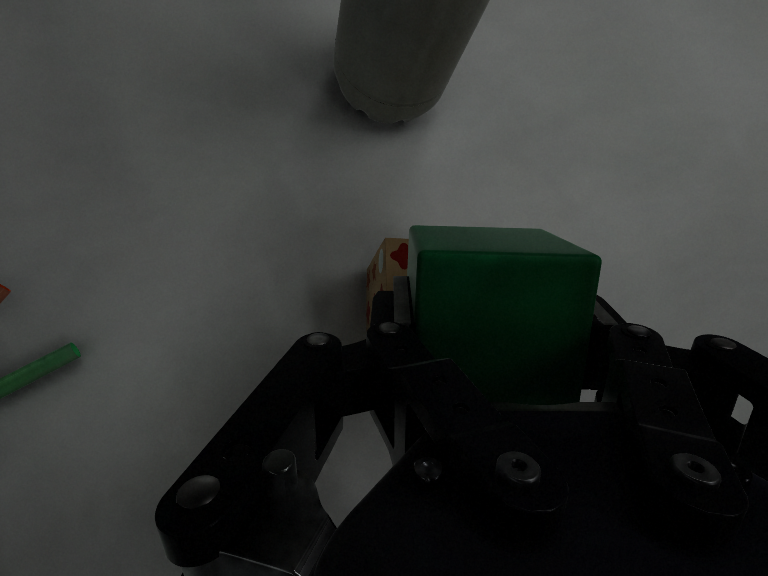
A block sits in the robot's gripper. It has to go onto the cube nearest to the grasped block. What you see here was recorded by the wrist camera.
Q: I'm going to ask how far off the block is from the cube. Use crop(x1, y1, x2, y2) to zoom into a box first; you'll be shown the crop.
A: crop(280, 120, 640, 480)
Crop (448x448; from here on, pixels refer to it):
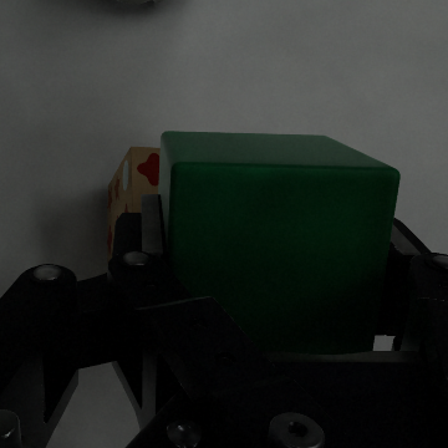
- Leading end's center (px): (237, 212)

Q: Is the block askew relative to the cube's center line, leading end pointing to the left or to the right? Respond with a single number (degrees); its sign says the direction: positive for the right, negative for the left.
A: +10

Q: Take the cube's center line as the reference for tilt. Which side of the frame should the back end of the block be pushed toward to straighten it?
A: Right
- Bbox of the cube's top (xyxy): [130, 144, 277, 292]
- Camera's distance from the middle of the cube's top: 21.1 cm

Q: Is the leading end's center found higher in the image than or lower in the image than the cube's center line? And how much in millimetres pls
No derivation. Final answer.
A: 5.5 mm lower

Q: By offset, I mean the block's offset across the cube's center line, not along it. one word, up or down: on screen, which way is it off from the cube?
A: down
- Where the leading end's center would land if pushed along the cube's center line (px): (203, 233)
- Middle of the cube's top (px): (204, 218)
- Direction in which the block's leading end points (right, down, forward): [0.00, -0.28, 0.96]

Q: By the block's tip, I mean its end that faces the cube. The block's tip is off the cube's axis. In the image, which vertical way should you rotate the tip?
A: Down

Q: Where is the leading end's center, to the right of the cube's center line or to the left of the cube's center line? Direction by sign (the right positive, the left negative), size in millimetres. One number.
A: -0.5
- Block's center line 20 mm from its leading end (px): (250, 233)
